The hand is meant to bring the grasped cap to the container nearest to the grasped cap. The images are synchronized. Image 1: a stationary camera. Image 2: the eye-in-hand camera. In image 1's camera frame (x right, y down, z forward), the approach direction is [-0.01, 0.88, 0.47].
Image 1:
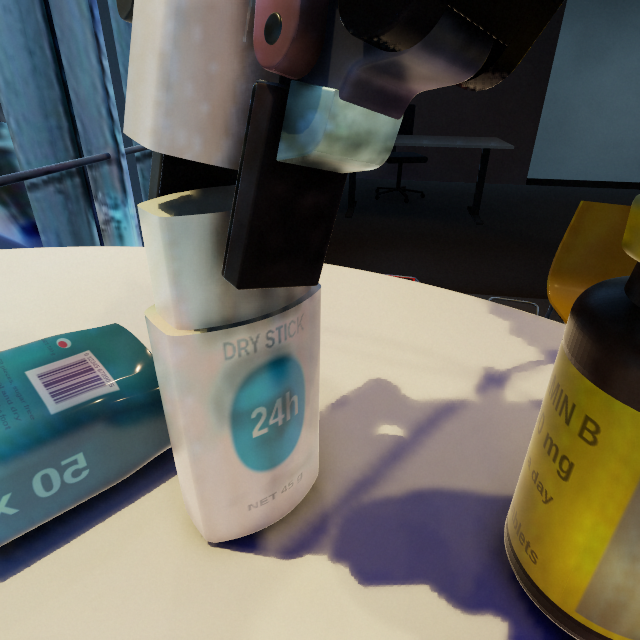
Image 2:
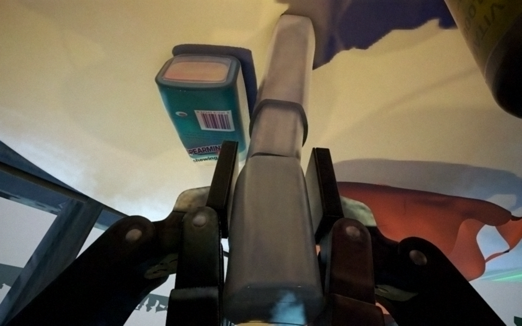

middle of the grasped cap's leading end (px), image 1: [235, 158]
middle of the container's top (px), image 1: [230, 196]
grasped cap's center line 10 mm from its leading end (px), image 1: [244, 111]
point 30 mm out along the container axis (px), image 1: [216, 45]
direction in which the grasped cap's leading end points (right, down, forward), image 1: [-0.27, 0.86, 0.42]
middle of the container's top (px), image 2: [270, 180]
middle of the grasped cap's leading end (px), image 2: [269, 195]
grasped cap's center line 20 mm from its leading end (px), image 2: [270, 240]
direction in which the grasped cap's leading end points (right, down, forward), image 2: [0.01, -0.70, 0.71]
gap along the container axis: 8.4 mm
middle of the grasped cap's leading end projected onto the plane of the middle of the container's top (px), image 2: [272, 178]
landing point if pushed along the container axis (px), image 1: [238, 195]
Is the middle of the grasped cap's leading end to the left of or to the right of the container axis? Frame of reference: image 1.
right
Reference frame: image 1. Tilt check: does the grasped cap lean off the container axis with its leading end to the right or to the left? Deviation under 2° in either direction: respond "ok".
left
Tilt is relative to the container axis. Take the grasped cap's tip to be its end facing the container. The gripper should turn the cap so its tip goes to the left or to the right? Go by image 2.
So the tip goes to the right.
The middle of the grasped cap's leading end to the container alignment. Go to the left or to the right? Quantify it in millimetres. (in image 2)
left, 0.5 mm
